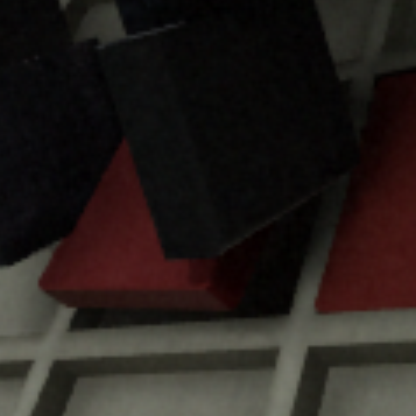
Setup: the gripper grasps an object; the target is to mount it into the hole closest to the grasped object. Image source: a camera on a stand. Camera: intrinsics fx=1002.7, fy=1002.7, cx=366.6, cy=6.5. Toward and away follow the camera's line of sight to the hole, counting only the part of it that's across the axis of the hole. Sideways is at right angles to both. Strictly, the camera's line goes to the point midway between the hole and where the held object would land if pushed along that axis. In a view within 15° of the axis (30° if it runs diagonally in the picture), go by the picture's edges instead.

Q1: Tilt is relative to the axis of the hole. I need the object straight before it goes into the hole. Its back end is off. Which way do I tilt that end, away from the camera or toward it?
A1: Toward the camera.
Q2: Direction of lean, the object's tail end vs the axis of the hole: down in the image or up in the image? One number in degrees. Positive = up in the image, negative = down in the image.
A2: -4
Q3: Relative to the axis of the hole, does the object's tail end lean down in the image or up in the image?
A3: down
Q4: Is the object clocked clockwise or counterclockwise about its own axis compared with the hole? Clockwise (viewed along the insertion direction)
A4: clockwise
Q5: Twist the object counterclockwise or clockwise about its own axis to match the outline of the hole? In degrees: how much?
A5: counterclockwise, 8°
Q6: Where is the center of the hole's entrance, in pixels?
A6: (213, 201)
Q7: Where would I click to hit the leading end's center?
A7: (199, 189)
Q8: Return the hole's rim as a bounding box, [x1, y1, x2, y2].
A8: [64, 77, 354, 332]
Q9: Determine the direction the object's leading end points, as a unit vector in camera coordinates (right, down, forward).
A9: [0.57, 0.65, 0.51]
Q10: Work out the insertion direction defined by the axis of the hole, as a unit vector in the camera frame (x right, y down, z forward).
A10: [0.47, 0.67, 0.58]
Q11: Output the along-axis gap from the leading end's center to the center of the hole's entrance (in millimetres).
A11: 2 mm
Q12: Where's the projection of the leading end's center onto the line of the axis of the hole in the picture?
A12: (200, 188)
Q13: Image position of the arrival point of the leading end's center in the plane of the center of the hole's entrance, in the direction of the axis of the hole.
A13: (212, 202)
